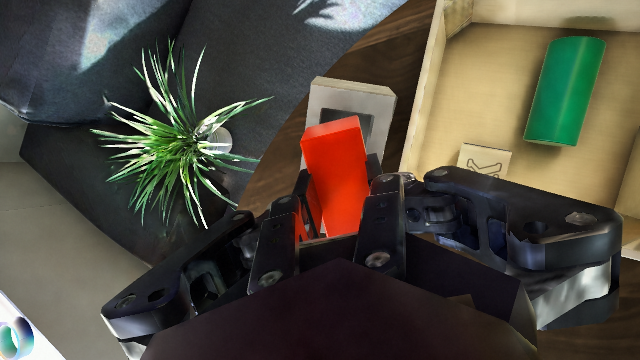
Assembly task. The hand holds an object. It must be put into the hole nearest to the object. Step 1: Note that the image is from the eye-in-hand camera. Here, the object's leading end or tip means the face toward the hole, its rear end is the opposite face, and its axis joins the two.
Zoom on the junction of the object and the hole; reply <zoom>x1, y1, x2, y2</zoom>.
<zoom>230, 50, 440, 260</zoom>
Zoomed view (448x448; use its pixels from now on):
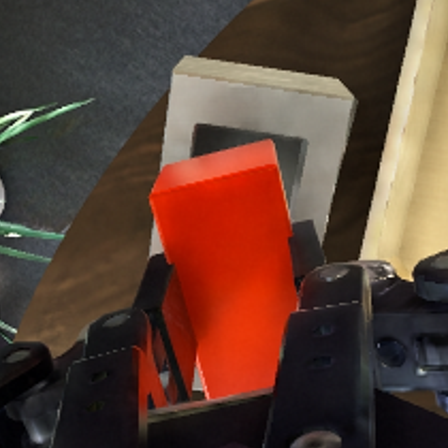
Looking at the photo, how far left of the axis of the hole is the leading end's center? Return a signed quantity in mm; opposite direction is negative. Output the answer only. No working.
-3.0
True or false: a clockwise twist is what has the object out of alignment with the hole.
False
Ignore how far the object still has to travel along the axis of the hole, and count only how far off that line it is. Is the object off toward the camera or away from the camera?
away from the camera
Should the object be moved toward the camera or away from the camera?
toward the camera
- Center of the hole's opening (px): x=233, y=239
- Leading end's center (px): x=243, y=259
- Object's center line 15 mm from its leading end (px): x=242, y=280
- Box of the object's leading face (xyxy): [161, 137, 319, 366]
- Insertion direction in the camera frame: [0.07, -0.37, 0.93]
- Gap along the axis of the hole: 10.8 mm
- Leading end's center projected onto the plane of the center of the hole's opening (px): x=243, y=246
